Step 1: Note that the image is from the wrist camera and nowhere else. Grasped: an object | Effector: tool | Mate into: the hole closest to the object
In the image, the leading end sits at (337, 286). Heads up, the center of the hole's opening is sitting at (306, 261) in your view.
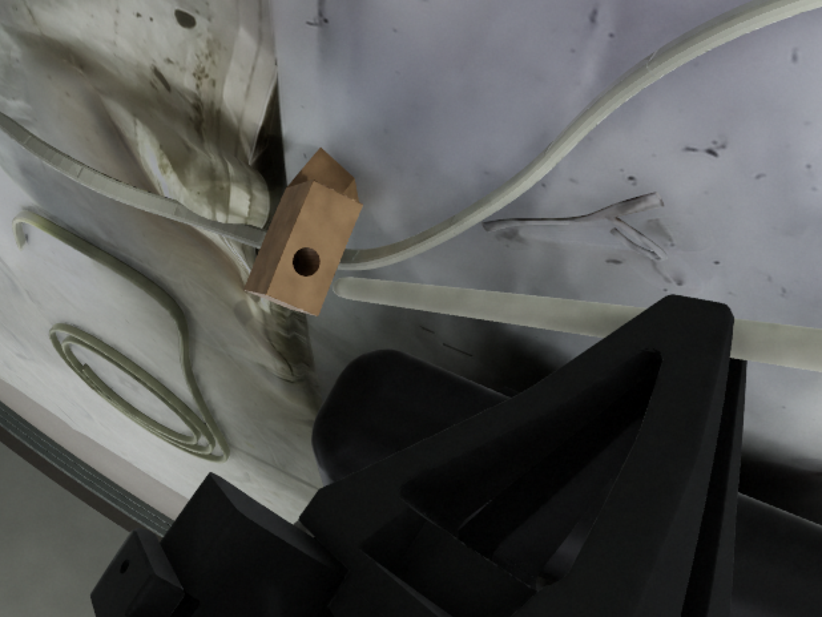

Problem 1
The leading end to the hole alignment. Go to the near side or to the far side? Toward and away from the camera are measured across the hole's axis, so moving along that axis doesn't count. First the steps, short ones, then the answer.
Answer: Leading end at (337, 286), hole at (306, 261)
Gap along the axis ≈ 21.2 mm
Pushed straight in, it lands at (317, 284)
Its miss has a component of 13.2 px to the far side
Scale that way ≈ 2.61 px/mm
Offset = 13.2 / 2.61 = 5.1 mm
Answer: near side
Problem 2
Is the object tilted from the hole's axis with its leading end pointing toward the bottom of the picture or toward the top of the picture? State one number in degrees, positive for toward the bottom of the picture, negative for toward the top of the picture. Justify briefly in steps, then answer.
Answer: Leading end at (337, 286)
50 mm back along its center line: (425, 297)
If it were straight, that would be at (401, 294)
The difference has a component of 1.2 px toward the bottom of the picture
At about 3.7 px/mm, that's 1.2 / 3.7 = 0.3 mm
Its tail end leans asin(0.3 / 50) = 0° that way
Answer: 0
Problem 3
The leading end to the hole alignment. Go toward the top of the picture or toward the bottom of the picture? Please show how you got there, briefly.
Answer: Leading end at (337, 286), hole at (306, 261)
Gap along the axis ≈ 21.2 mm
Pushed straight in, it lands at (317, 284)
Its miss has a component of 21.4 px toward the bottom of the picture
Scale that way ≈ 2.78 px/mm
Offset = 21.4 / 2.78 = 7.7 mm
Answer: up
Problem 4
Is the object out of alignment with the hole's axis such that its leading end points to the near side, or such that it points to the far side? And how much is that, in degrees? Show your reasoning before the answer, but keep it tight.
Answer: If it were straight, the object would be seen about 20° from end-on
It's seen about 29° from end-on
Its tail end leans 29 - 20 = 9° to the far side, so its leading end points to the near side
Answer: 9 deg to the near side
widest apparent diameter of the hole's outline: 29 px
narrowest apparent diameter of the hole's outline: 27 px
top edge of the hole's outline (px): (307, 247)
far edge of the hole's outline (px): (320, 263)
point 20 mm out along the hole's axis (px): (324, 262)
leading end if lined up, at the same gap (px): (325, 262)
